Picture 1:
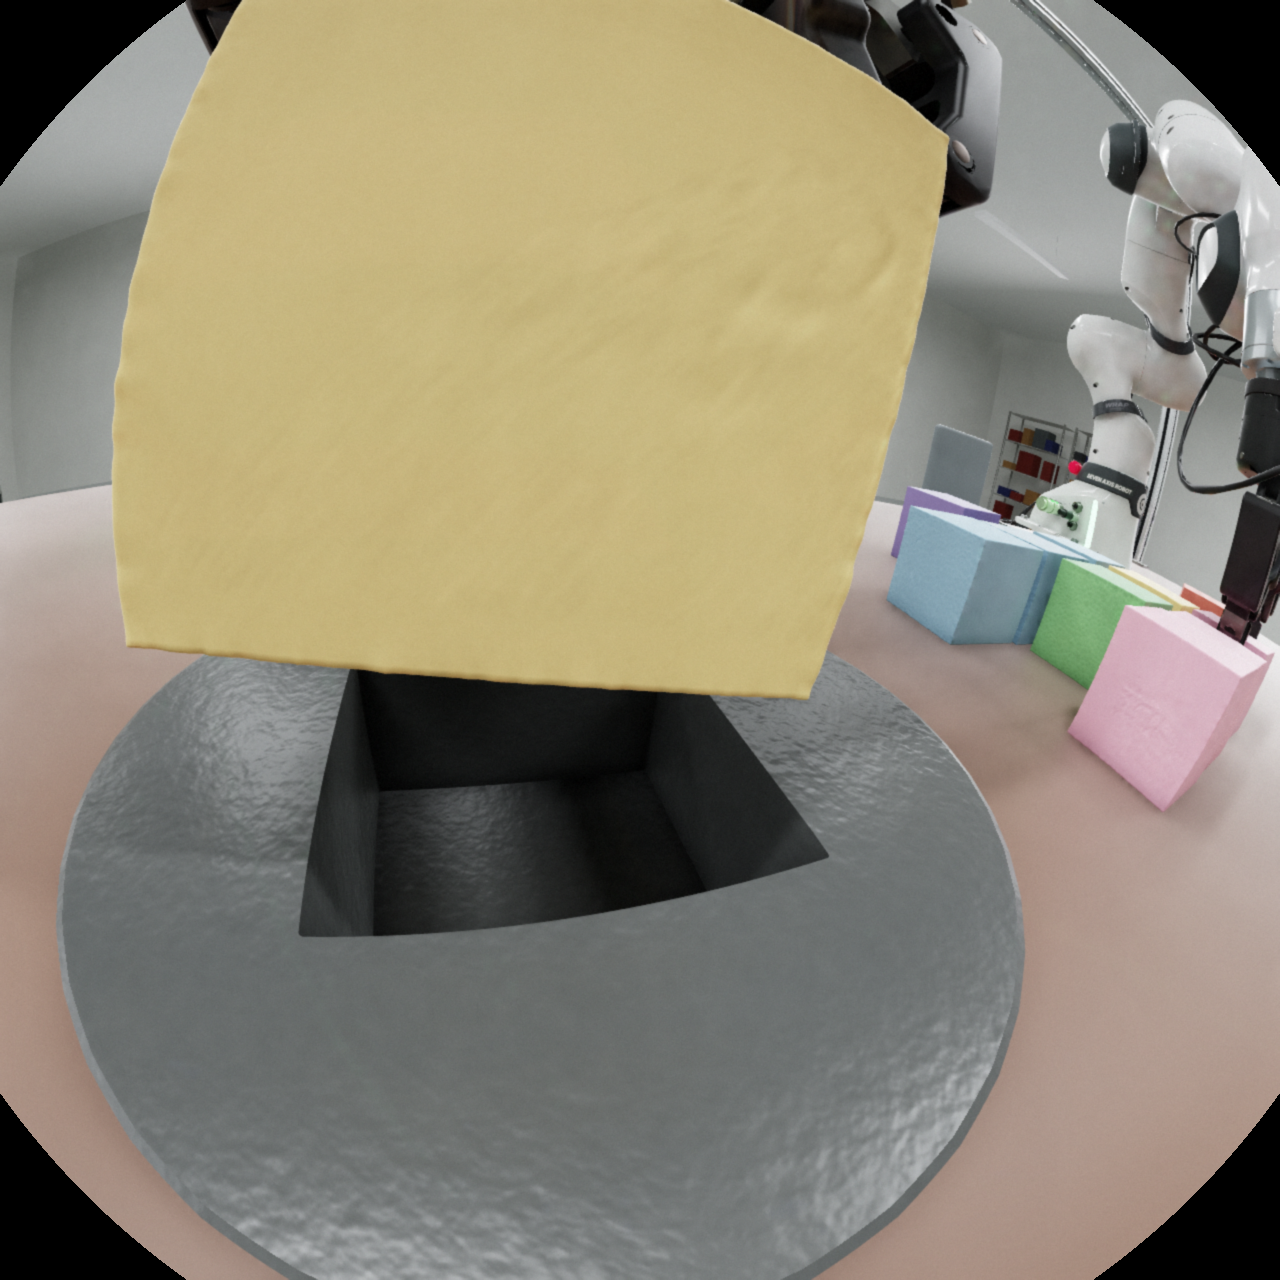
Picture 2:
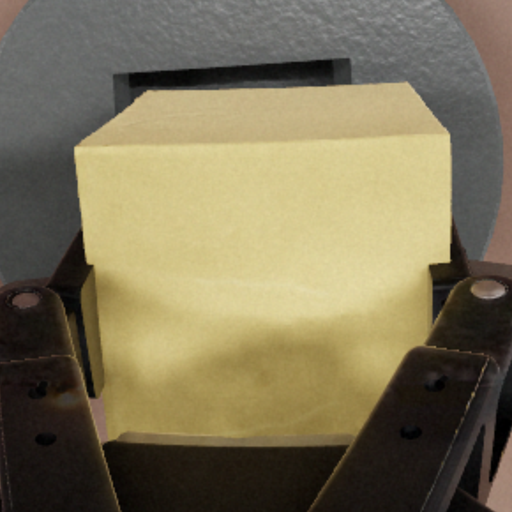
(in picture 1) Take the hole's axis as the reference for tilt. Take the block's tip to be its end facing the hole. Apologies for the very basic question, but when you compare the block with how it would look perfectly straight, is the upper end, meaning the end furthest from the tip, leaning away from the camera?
Yes

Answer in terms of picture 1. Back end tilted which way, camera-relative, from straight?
Away from the camera.

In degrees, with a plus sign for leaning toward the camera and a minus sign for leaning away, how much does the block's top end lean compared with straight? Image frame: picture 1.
-3°

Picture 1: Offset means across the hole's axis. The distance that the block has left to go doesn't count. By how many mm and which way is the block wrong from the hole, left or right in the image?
9.5 mm left

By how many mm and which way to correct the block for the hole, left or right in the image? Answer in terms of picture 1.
9.5 mm right

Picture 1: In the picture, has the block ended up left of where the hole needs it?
Yes

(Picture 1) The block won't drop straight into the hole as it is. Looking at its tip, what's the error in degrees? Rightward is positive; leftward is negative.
-7°
